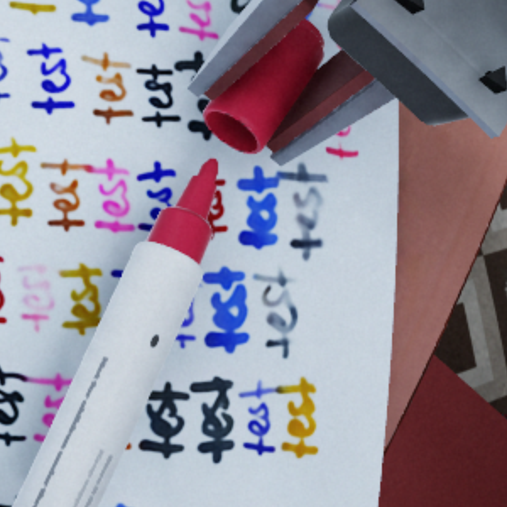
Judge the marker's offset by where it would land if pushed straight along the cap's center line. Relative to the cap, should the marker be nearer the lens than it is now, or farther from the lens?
Nearer

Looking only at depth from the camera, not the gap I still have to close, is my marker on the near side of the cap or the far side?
It's on the far side.

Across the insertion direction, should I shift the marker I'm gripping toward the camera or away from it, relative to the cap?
I should shift it toward the camera.

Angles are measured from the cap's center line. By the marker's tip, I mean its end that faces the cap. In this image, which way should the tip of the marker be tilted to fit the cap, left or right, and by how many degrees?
Right, 10 degrees

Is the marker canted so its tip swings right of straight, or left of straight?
Left
